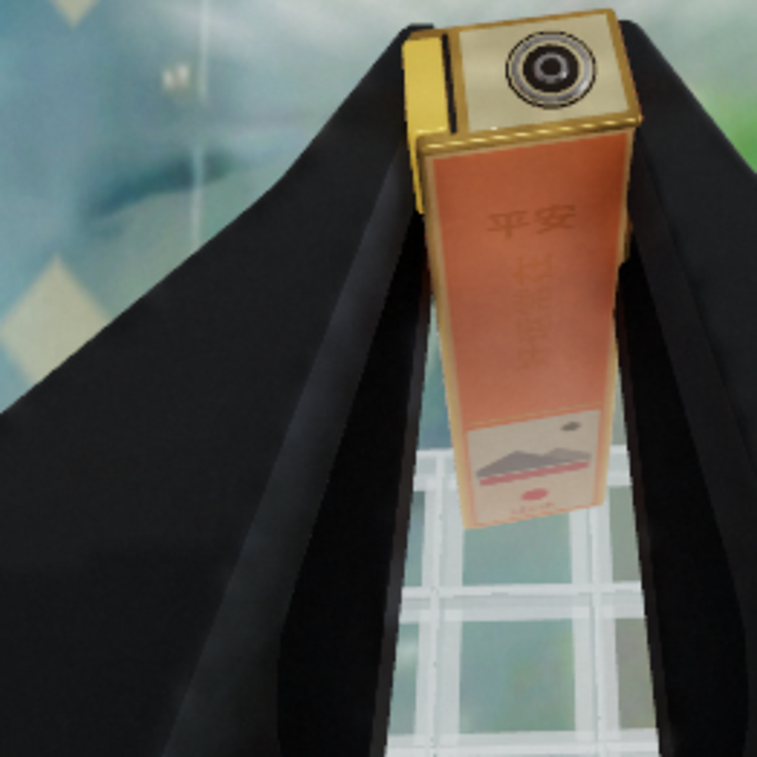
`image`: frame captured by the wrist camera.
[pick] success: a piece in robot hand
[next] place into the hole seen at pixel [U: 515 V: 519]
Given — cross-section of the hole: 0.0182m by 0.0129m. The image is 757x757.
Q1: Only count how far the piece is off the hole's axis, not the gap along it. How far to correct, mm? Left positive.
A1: 1.5 mm
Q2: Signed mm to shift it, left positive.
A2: 1.5 mm
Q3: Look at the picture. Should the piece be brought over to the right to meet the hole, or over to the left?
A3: left
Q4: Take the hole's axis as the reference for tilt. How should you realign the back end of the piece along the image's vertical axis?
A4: Tilt it down
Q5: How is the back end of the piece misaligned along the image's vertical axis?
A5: Tilted up
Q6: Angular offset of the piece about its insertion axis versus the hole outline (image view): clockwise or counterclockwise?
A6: counterclockwise
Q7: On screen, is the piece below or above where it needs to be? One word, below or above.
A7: above
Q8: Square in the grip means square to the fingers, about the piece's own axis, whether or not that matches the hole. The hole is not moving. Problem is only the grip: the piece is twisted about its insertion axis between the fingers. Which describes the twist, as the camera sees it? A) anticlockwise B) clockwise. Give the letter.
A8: A
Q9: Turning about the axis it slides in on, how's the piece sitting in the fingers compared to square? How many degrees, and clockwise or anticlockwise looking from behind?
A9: 7.7 degrees anticlockwise
